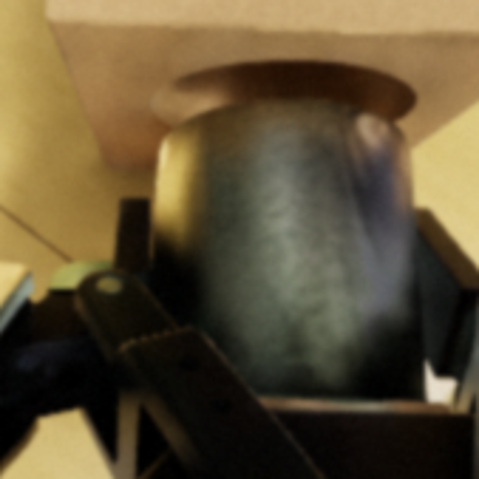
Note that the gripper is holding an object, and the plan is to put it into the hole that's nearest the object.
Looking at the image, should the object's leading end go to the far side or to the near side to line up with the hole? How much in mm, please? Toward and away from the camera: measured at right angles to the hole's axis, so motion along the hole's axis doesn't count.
Near side, 3.1 mm

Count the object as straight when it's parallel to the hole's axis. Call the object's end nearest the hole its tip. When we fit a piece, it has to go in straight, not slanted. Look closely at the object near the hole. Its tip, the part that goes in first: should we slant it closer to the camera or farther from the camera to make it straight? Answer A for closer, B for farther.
A
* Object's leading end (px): (282, 146)
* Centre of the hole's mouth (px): (280, 108)
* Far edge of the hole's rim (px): (280, 142)
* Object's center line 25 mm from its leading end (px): (281, 251)
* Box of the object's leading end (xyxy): [163, 93, 406, 184]
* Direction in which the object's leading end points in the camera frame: [0.05, -0.97, 0.24]
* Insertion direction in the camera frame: [0.03, -0.99, 0.12]
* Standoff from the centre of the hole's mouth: 8.1 mm
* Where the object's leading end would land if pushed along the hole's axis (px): (282, 112)
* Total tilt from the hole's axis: 7 deg
